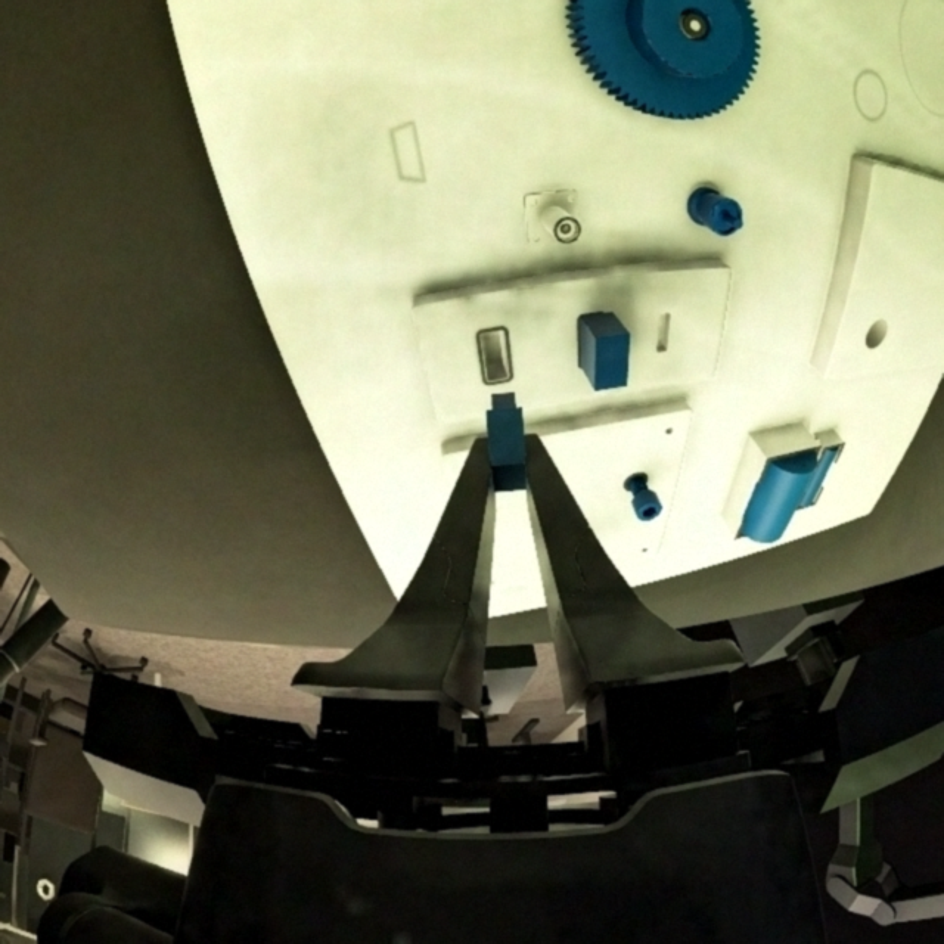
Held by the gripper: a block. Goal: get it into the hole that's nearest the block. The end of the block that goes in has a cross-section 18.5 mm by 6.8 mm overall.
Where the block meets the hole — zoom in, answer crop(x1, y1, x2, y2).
crop(390, 320, 610, 540)
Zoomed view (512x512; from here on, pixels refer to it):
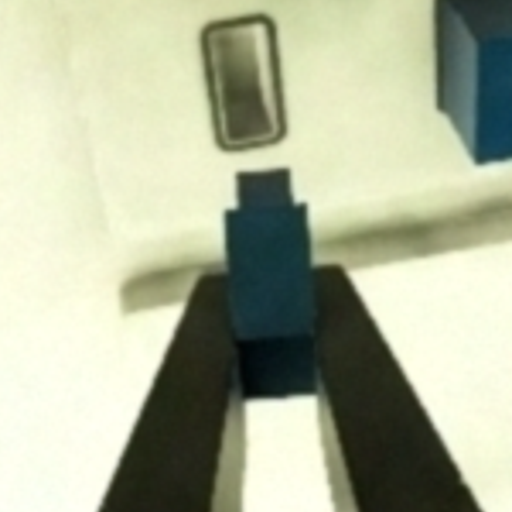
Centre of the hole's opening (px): (244, 85)
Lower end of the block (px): (269, 228)
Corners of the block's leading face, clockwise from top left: (235, 172), (289, 166), (300, 280), (250, 284)
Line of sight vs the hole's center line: 32 degrees
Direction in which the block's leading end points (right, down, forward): [0.01, -0.69, 0.72]
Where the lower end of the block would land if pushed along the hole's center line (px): (231, 101)
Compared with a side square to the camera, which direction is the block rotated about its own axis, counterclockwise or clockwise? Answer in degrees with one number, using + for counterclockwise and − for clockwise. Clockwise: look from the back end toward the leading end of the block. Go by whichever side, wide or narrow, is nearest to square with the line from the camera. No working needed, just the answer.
2
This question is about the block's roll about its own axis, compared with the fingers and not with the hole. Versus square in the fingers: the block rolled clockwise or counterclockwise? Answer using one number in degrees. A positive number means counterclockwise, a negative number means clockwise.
1
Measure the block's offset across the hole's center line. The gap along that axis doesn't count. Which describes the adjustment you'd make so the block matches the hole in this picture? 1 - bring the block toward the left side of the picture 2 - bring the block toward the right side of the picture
2
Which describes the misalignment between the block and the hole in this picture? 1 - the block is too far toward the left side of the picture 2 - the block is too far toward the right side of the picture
1
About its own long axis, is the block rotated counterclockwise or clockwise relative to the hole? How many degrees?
0 degrees
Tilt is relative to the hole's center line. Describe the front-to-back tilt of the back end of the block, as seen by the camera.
Leaning toward the camera
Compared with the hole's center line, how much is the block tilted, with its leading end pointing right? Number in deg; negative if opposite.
8
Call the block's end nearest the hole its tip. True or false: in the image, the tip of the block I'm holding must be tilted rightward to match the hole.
False
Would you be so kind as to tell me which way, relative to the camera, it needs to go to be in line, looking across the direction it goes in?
Toward the camera
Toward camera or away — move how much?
2 mm toward the camera.
